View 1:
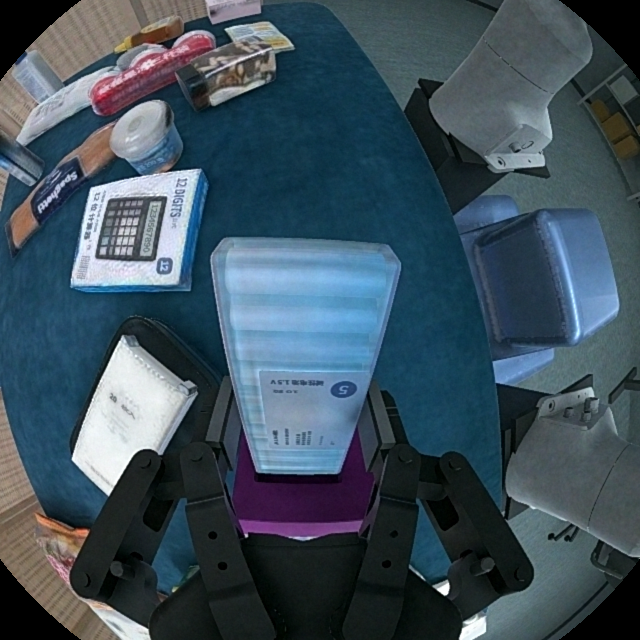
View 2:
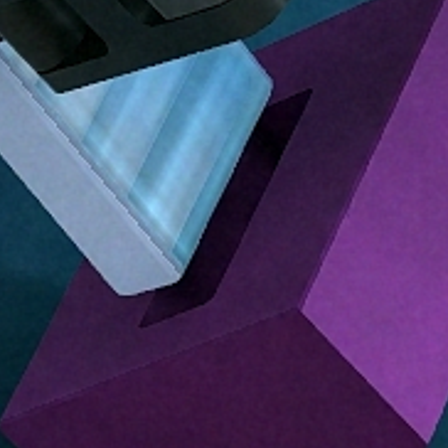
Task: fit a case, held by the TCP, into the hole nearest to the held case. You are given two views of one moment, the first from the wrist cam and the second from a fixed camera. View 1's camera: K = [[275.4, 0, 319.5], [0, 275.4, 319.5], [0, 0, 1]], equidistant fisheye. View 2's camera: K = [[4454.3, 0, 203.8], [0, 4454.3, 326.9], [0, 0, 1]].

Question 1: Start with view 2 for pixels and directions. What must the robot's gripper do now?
Tilt the case's rear end 5 deg left and 5 deg away from the camera, pivoting on its leading end. Shift the case 1.7 mm right and 1.6 mm towards the camera. Then slide it straight in.
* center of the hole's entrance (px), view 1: x=298, y=470
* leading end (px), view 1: x=298, y=464
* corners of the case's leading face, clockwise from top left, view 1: x=258, y=452, x=337, y=453, x=339, y=474, x=256, y=473
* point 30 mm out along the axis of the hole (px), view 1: x=298, y=447
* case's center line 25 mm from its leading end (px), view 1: x=298, y=448
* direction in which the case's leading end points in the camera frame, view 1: [-0.07, 0.80, 0.60]
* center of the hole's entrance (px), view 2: x=227, y=206
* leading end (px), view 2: x=200, y=192
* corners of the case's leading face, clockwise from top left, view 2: x=217, y=104, x=279, y=85, x=183, y=284, x=120, y=301
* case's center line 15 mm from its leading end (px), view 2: x=155, y=135
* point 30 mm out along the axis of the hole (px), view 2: x=122, y=96
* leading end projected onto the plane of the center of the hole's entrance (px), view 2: x=218, y=210
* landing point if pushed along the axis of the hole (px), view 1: x=298, y=467
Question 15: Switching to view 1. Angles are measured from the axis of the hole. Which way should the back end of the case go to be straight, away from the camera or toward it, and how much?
Away from the camera, 6 degrees.
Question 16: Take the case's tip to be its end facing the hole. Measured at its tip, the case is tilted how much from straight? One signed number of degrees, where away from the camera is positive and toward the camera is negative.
+6°
